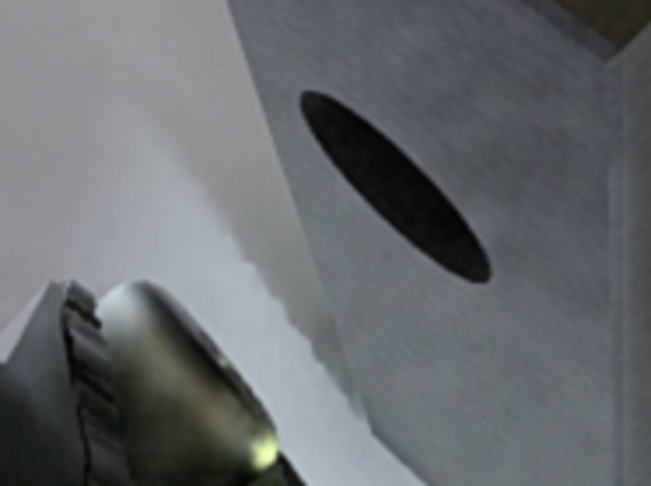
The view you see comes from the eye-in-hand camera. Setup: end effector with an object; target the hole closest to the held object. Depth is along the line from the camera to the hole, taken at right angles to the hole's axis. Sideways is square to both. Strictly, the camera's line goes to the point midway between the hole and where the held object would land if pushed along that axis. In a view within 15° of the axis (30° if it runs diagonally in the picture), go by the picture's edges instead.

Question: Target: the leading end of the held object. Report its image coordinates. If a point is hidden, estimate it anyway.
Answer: [218, 354]
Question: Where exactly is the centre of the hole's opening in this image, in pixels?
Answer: [392, 187]
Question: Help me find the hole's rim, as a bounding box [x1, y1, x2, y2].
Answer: [299, 90, 491, 283]
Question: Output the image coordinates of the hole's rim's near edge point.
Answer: [416, 164]
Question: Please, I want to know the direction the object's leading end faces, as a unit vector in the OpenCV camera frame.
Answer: [0.76, -0.65, 0.00]
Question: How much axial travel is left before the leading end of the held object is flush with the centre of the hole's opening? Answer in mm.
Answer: 16.5 mm
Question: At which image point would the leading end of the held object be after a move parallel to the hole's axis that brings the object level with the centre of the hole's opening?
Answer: [399, 178]
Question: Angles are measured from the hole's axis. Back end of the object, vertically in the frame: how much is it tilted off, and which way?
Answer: 4°, up
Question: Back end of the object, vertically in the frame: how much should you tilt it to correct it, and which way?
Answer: 4°, down
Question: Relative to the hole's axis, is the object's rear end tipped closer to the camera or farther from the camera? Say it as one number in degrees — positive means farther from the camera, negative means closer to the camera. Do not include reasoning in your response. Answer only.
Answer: 11
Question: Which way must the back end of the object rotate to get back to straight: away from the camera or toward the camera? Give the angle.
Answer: Toward the camera, 11°
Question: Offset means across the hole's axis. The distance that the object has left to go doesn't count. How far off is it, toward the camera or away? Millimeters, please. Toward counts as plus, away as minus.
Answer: +3.1 mm
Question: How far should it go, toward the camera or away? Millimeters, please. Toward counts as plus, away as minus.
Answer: -3.1 mm
